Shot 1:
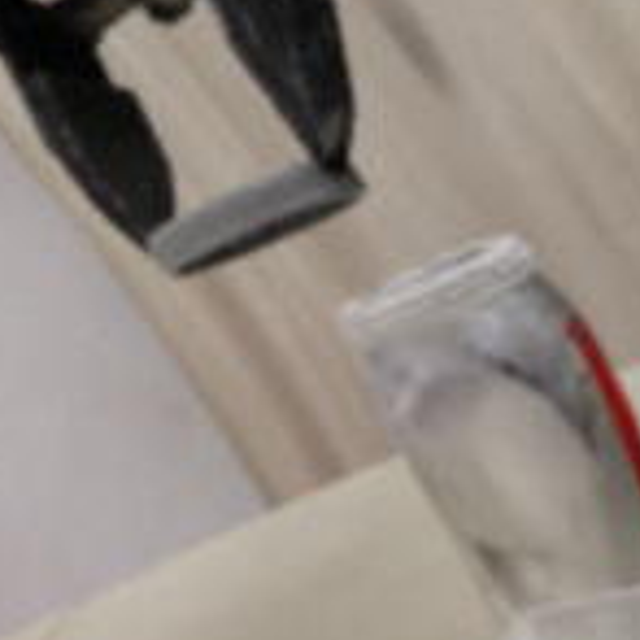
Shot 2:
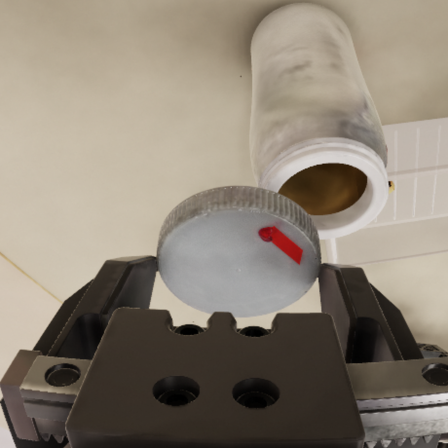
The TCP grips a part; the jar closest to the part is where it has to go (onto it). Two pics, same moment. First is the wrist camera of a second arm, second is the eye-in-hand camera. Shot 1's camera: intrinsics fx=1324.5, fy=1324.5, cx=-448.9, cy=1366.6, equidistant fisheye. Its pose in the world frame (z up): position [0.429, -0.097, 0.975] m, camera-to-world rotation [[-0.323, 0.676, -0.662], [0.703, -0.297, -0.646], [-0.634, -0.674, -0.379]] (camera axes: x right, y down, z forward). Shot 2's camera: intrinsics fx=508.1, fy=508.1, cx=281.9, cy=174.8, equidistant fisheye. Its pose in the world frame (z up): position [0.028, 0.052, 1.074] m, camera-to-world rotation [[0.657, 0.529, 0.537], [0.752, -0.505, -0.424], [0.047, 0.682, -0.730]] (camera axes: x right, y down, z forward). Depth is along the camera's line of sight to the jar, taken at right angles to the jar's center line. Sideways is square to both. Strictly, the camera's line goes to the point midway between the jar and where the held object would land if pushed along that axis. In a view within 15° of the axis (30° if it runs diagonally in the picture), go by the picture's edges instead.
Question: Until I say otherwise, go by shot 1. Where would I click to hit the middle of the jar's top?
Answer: (426, 271)
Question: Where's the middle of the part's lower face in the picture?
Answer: (267, 235)
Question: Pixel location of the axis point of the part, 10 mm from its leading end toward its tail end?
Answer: (242, 195)
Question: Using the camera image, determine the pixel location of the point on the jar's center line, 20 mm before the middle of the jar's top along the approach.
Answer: (370, 185)
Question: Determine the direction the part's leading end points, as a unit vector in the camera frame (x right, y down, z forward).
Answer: [0.55, 0.75, 0.38]
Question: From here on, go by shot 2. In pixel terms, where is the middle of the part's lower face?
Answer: (238, 248)
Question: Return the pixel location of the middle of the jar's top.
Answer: (325, 200)
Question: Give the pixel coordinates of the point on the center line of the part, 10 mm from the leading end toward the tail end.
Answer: (238, 271)
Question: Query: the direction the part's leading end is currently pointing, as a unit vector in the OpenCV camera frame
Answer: [-0.05, -0.60, 0.80]
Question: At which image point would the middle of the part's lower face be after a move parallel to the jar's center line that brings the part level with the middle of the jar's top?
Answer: (239, 202)
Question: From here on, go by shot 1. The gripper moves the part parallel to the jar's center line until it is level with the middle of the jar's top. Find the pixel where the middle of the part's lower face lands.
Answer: (321, 314)
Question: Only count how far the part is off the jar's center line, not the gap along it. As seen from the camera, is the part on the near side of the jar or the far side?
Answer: far
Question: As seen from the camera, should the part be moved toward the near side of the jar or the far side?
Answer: near
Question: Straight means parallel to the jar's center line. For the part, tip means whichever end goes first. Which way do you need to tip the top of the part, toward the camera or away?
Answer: toward
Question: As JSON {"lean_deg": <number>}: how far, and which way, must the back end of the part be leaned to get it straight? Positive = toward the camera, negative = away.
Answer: {"lean_deg": 5}
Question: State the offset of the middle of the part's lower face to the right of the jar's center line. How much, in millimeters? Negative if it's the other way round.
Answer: -25.6
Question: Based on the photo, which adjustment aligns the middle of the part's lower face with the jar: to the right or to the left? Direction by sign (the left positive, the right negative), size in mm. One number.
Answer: -25.6
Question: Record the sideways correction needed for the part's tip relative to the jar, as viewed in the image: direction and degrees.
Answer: Right, 3°
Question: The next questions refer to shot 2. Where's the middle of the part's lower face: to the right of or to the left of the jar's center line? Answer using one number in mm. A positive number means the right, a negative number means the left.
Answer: -29.2
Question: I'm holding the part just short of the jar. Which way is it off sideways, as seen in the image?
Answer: Left.
